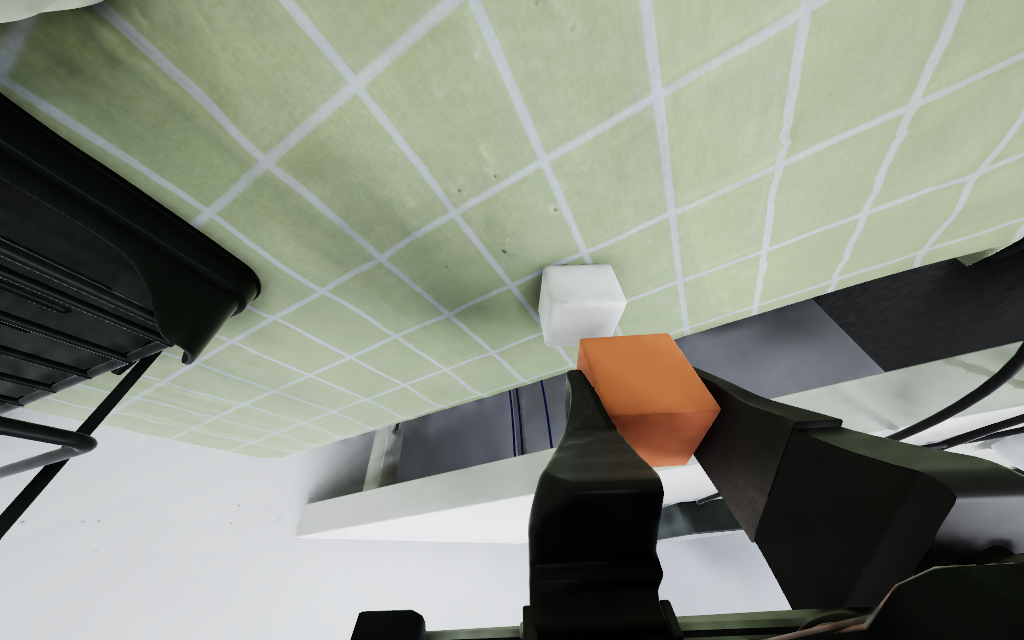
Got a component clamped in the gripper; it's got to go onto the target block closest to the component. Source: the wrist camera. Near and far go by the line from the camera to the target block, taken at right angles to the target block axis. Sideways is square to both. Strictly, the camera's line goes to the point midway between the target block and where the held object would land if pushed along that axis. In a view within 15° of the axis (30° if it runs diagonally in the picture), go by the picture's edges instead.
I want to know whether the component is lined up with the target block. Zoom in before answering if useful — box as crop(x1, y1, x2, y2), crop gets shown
crop(480, 270, 750, 540)
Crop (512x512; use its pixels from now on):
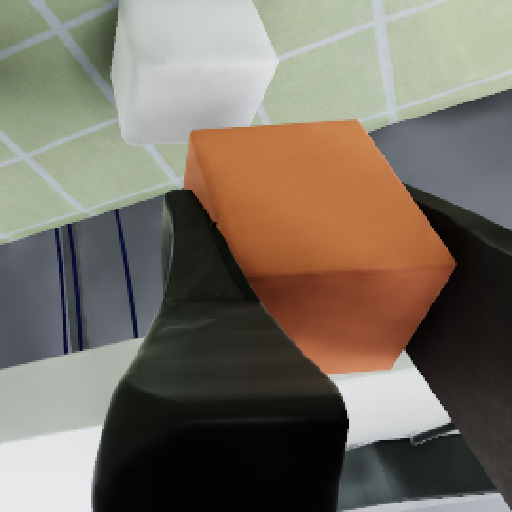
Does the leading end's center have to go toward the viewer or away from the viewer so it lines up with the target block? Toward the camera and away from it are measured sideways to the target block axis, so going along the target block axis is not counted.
Toward
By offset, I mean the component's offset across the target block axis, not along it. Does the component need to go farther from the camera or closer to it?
Closer to the camera, by 5 mm.
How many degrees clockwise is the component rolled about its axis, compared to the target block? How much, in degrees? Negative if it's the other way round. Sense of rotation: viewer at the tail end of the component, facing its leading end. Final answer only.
-3.7
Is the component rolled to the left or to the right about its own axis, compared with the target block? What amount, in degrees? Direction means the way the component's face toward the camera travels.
3.7 degrees left
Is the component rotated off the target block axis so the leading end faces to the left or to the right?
Left
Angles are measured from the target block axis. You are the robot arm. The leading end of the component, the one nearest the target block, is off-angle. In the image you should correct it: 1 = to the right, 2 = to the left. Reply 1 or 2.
1
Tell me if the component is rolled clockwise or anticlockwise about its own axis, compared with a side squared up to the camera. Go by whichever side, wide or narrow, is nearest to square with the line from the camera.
Clockwise
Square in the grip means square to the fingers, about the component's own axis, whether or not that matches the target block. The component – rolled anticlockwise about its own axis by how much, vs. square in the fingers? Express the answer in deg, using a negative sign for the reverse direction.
1.7
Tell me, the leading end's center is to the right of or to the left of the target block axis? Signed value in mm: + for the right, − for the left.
9
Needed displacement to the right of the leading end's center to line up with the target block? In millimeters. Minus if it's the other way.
-9
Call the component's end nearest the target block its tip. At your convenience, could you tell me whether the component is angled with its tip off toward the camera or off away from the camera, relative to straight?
Away
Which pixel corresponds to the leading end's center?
(259, 181)
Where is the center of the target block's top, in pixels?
(197, 110)
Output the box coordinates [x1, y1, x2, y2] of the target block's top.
[124, 64, 281, 149]
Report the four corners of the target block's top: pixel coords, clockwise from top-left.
(139, 70), (281, 64), (244, 143), (124, 149)
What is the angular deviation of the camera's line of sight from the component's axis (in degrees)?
50.6
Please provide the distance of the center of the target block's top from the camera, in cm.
14.3 cm
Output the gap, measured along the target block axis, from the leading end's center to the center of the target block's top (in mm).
20
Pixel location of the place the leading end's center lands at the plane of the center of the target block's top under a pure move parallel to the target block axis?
(235, 111)
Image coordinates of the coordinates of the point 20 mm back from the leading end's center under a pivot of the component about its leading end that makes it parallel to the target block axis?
(289, 266)
